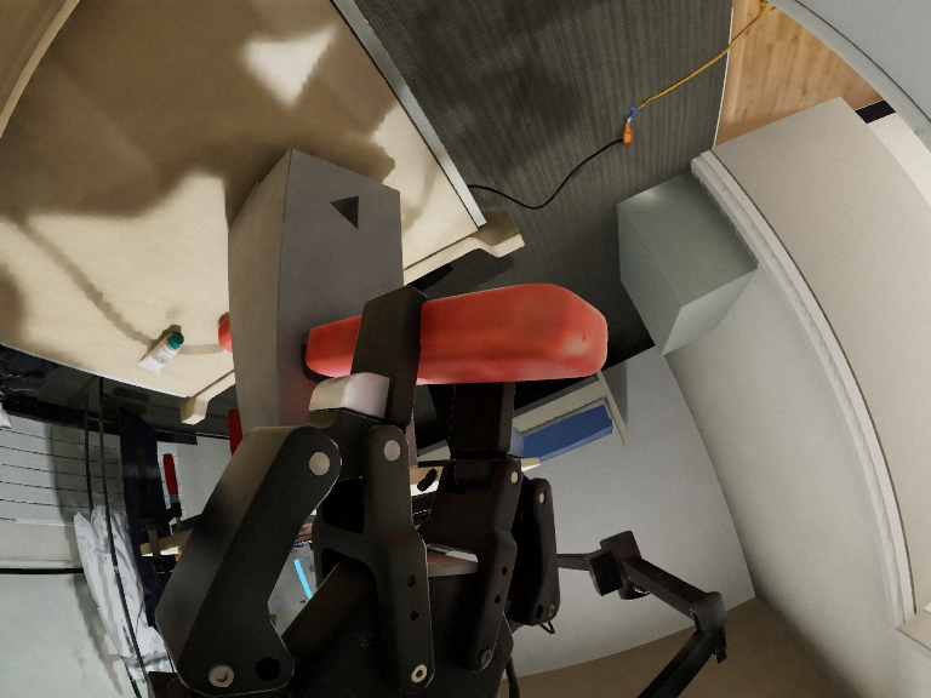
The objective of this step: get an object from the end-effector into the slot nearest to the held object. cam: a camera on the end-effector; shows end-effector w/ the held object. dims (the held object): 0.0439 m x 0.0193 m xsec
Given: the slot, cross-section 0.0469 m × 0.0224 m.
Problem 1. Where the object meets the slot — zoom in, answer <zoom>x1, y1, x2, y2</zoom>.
<zoom>110, 30, 590, 510</zoom>
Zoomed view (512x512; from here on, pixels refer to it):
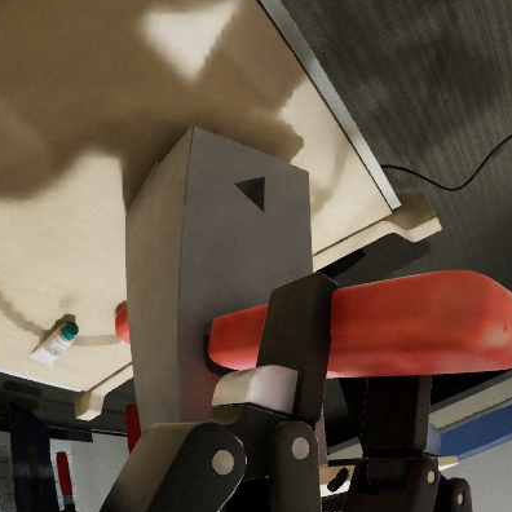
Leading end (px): [258, 349]
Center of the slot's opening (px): [255, 349]
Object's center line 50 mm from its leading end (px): [345, 339]
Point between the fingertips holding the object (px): [359, 313]
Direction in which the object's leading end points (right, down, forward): [-0.73, 0.08, 0.68]
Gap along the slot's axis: 2 mm
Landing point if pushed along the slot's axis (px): [255, 350]
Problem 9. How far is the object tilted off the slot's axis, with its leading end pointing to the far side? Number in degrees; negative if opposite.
+5
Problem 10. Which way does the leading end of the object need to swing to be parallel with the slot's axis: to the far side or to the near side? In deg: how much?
Near side, 5 deg
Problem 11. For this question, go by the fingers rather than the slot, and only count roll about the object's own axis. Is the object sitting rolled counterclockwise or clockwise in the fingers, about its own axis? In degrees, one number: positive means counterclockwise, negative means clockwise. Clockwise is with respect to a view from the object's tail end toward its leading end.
+7
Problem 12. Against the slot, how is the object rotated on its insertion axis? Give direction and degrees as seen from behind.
Clockwise 8°
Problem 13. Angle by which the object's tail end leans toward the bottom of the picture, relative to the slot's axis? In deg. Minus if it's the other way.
+5
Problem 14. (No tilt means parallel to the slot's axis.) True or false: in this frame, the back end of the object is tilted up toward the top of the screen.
False
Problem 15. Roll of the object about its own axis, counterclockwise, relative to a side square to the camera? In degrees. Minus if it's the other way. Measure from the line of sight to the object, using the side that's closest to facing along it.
-17
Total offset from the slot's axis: 0 mm
